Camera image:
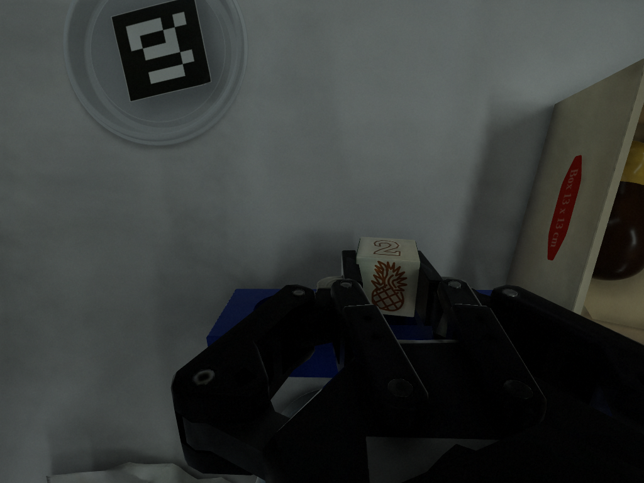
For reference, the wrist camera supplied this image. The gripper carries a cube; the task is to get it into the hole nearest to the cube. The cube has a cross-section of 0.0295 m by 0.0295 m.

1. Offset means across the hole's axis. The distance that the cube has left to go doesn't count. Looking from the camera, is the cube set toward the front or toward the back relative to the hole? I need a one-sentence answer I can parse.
It is set toward the front.
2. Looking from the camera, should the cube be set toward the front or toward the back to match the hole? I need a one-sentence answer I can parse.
It should be set toward the back.
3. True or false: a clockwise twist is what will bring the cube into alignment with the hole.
False
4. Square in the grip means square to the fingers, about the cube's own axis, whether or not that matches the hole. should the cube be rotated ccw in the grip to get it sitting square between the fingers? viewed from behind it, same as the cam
yes
